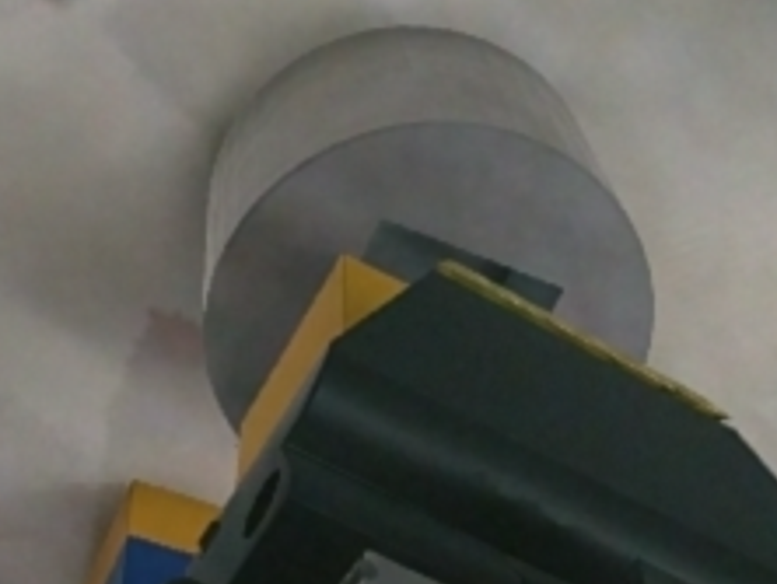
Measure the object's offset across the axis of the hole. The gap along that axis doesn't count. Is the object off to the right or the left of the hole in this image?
The left
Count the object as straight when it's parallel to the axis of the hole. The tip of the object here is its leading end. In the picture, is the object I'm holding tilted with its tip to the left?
No
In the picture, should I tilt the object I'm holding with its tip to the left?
Yes
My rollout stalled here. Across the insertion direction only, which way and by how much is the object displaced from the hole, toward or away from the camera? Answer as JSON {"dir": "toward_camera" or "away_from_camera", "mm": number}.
{"dir": "toward_camera", "mm": 7.7}
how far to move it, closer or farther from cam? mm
farther, 7.7 mm
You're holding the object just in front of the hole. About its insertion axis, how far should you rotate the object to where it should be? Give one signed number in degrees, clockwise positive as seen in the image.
-4°
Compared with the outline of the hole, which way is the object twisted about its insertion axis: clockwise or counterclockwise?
It's twisted clockwise.
